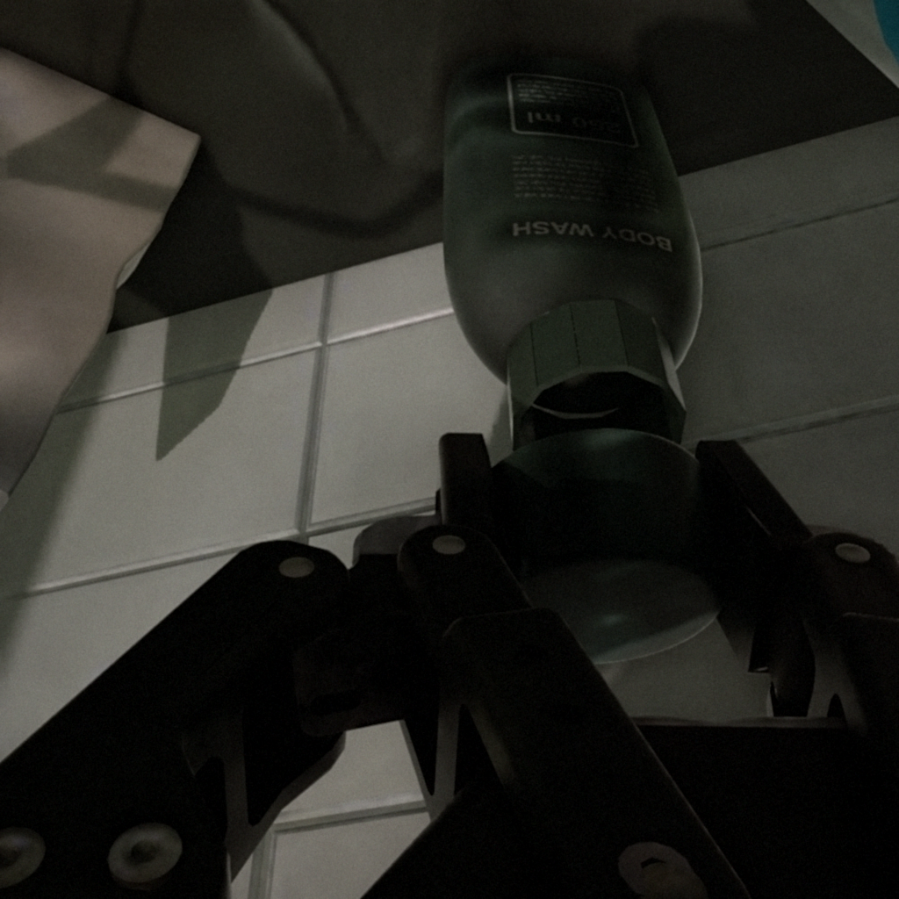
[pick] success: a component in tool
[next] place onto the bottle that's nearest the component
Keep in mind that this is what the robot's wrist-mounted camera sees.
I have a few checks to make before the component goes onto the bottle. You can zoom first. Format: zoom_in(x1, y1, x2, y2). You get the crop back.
zoom_in(370, 170, 850, 650)
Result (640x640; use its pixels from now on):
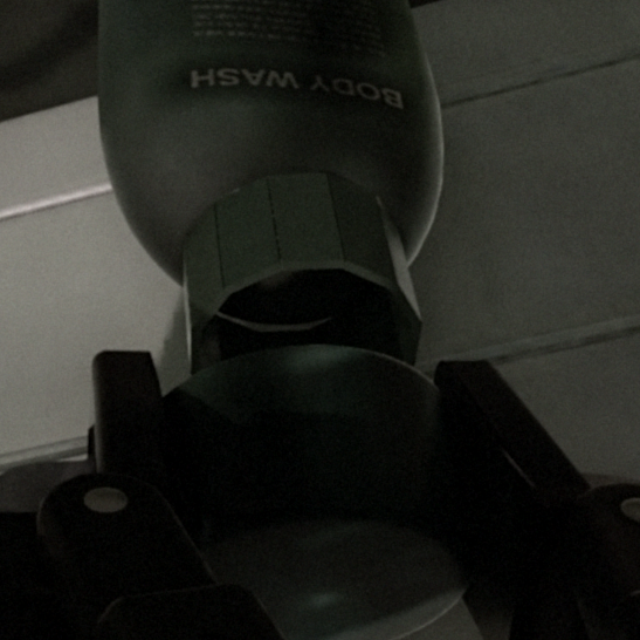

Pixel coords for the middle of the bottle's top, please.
x=304, y=348

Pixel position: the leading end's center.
x=293, y=427

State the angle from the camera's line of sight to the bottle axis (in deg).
44 deg

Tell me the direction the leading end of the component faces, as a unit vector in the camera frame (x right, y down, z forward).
[-0.02, -0.78, 0.62]

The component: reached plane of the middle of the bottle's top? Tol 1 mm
No

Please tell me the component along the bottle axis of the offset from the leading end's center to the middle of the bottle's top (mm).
23.3 mm

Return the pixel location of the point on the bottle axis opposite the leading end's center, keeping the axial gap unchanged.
x=326, y=473

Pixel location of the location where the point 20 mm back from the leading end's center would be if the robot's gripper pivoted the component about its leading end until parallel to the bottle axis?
x=314, y=556

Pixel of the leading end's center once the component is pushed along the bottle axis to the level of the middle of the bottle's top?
x=273, y=302

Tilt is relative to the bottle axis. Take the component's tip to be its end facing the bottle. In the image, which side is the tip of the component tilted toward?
Right

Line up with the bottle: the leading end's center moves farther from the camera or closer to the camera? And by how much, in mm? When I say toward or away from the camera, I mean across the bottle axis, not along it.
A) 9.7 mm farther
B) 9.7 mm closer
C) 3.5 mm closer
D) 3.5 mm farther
A

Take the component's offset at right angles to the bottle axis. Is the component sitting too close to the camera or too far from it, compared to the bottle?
Too close

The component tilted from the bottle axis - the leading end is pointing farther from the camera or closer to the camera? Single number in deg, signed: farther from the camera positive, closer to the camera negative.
-7

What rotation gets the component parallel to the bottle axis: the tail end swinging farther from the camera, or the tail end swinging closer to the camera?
Closer

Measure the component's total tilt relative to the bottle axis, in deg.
7 deg
